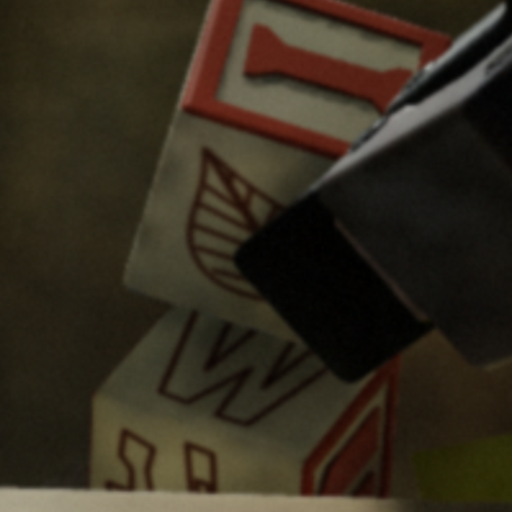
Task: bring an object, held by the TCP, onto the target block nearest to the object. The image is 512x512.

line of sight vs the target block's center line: 54°
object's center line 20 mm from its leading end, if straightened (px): (266, 115)
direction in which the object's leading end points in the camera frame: [-0.23, 0.73, 0.65]
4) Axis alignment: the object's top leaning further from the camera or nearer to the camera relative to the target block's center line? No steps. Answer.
nearer
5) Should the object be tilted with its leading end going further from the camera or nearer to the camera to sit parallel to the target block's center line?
nearer
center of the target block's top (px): (248, 365)
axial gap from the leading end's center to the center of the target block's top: 17.9 mm
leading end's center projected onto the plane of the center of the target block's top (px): (250, 366)
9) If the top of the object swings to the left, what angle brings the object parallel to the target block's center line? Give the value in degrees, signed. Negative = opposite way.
12
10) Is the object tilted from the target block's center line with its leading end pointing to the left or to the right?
left
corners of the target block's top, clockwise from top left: (194, 272), (406, 340), (307, 464), (88, 391)
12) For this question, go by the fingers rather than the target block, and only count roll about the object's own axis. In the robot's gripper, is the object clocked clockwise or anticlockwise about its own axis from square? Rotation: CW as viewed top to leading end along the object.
anticlockwise
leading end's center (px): (258, 250)
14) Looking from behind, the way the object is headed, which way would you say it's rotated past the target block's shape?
Counterclockwise.
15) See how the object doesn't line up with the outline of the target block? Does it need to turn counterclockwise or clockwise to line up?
clockwise
